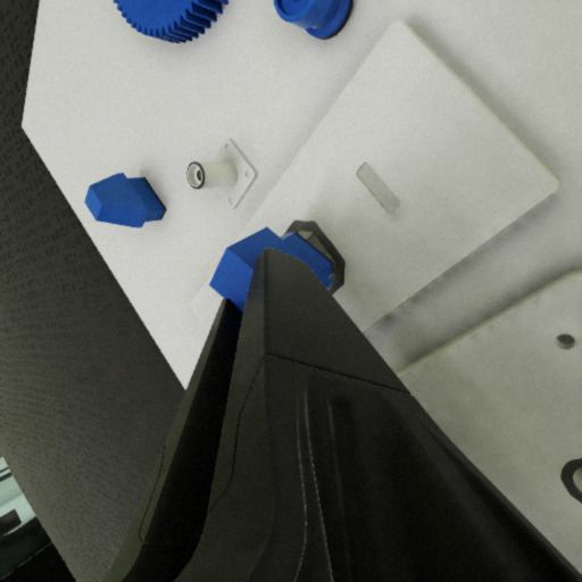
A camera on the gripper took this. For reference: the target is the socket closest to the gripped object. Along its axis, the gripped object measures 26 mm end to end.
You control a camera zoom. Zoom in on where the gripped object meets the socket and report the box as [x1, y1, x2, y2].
[260, 180, 410, 330]
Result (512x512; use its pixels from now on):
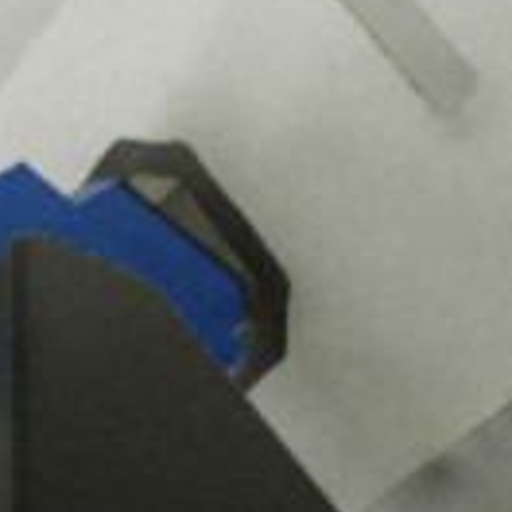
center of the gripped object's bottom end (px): [159, 264]
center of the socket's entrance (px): [181, 266]
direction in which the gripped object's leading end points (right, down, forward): [0.48, -0.40, 0.78]
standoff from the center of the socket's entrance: 7 mm
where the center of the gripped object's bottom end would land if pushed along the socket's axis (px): [210, 247]
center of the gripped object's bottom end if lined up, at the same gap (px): [130, 284]
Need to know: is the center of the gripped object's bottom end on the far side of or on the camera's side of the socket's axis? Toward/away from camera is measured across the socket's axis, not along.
camera's side
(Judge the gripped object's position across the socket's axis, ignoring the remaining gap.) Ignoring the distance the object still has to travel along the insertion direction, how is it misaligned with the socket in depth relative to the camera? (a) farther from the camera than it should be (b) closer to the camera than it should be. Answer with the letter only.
b
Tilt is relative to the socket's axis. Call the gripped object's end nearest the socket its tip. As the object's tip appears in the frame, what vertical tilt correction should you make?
Tip tilted down
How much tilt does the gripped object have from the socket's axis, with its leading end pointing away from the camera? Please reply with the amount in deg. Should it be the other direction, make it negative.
4
